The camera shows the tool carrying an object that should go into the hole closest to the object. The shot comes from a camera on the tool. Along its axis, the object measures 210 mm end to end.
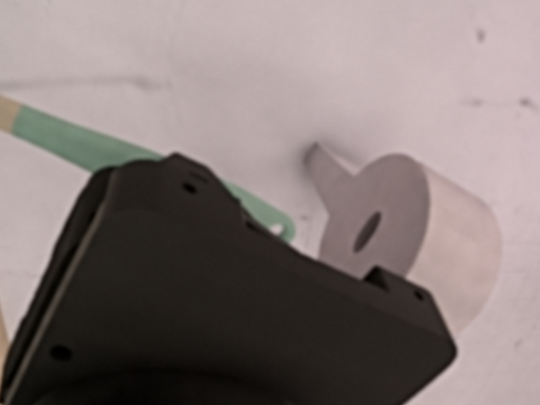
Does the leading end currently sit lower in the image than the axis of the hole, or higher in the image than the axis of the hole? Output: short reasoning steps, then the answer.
Leading end at (293, 237), hole at (367, 232)
Gap along the axis ≈ 29.3 mm
Pushed straight in, it lands at (354, 263)
Its miss has a component of 33.2 px toward the bottom of the picture
Scale that way ≈ 2.54 px/mm
Offset = 33.2 / 2.54 = 13.1 mm
Answer: lower
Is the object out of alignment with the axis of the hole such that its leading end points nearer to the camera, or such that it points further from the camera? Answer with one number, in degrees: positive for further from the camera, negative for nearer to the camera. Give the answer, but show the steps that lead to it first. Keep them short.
If it were straight, the object would be seen about 63° from end-on
It's seen about 64° from end-on
Its tail end leans 64 - 63 = 1° further from the camera, so its leading end points nearer to the camera
Answer: -1
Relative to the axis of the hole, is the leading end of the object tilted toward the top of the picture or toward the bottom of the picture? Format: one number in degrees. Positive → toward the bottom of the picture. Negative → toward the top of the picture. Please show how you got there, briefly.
Leading end at (293, 237)
50 mm back along its center line: (171, 185)
If it were straight, that would be at (170, 186)
The difference has a component of 2.0 px toward the top of the picture
At about 2.95 px/mm, that's 2.0 / 2.95 = 0.7 mm
Its tail end leans asin(0.7 / 50) = 1° that way, so its leading end points toward the bottom of the picture
Answer: 1
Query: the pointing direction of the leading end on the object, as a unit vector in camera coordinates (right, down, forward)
[0.88, 0.37, 0.29]
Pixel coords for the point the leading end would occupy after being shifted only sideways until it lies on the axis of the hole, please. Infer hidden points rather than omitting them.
(307, 205)
